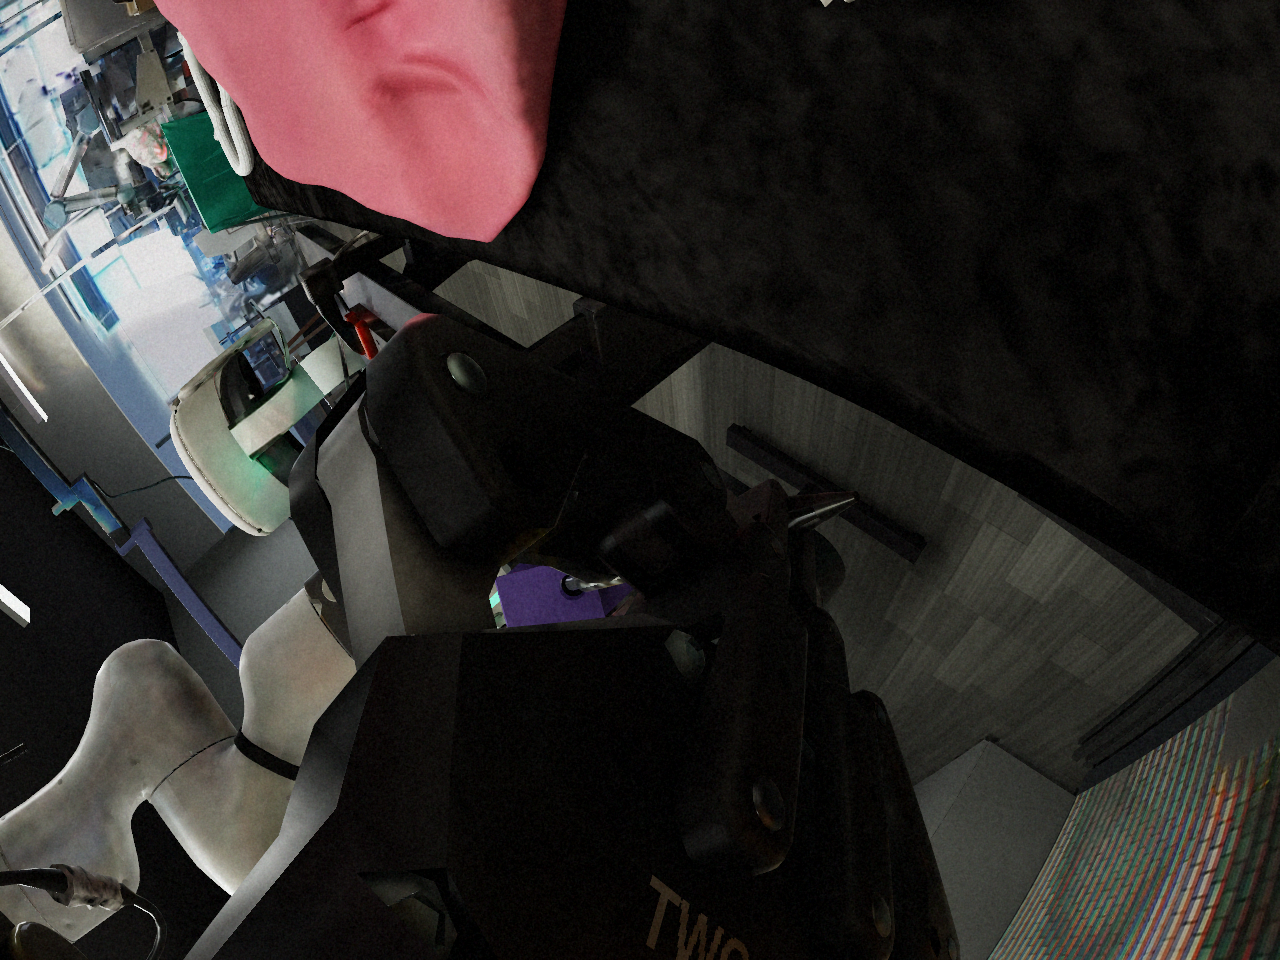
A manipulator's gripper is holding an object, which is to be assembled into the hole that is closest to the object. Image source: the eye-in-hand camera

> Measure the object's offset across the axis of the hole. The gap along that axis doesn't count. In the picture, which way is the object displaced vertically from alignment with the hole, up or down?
Up
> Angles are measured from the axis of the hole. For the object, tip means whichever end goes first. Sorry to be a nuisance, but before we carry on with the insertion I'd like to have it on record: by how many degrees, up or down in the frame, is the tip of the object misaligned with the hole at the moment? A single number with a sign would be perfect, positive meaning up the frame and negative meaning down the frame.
-9°
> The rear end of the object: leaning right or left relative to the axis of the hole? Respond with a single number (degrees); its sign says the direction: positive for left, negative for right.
-25
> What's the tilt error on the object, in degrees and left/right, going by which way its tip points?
25° left
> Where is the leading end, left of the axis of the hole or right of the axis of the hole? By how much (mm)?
left, 0.1 mm
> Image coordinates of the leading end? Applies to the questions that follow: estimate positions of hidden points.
(572, 583)
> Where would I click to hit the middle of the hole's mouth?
(572, 587)
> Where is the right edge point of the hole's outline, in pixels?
(586, 587)
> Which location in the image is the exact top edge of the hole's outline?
(572, 573)
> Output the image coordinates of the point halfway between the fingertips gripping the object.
(758, 527)
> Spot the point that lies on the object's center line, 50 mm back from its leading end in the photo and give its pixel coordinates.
(633, 565)
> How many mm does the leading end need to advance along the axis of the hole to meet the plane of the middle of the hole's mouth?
Unclear from nearly end-on: roughly 0 to 14 mm. A look from the side would help.
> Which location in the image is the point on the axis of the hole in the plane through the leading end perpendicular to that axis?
(572, 588)
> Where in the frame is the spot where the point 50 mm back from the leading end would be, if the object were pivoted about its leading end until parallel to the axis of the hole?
(569, 588)
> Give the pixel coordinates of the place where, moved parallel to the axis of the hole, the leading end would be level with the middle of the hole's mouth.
(572, 582)
